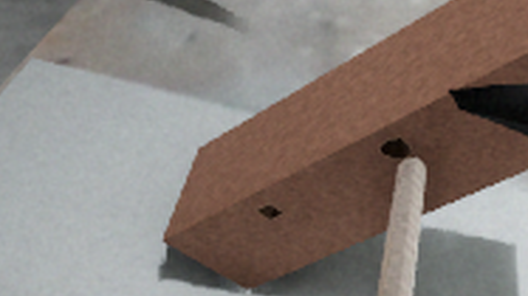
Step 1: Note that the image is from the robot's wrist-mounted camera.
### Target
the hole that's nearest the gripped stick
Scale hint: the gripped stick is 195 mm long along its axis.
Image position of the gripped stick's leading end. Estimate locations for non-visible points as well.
(412, 168)
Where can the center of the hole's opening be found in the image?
(395, 150)
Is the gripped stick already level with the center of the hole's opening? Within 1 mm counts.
no
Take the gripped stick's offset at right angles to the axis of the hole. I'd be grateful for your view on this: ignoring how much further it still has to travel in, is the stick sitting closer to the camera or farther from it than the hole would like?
farther
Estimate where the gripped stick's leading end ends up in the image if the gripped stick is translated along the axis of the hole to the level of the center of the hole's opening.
(413, 157)
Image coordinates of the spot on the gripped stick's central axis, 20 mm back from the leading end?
(404, 226)
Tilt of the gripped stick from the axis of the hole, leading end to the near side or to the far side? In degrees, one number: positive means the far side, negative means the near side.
+8.1
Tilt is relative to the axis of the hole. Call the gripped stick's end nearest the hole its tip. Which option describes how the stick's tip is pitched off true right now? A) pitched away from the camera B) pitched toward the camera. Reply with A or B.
A
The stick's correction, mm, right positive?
-4.5 mm
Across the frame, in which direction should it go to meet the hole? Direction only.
left
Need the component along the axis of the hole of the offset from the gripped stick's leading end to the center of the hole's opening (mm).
3.6
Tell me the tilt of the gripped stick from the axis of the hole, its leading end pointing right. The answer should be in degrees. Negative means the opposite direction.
+1.8
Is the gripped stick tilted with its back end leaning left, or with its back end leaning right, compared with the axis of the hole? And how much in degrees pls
1.8° left
